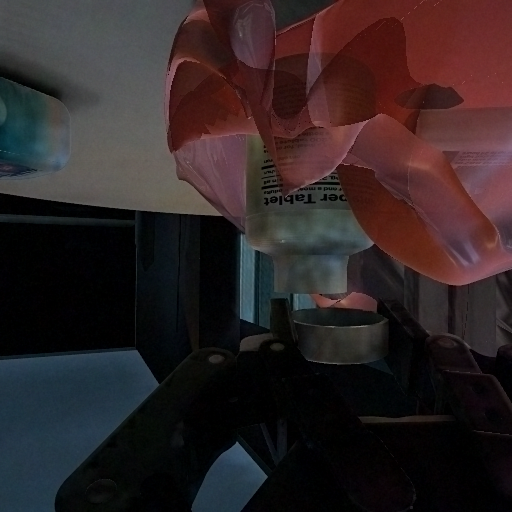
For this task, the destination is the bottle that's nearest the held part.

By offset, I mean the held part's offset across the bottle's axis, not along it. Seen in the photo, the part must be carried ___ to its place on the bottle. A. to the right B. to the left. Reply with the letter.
B
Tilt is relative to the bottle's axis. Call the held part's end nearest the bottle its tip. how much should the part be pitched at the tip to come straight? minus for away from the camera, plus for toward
-4°
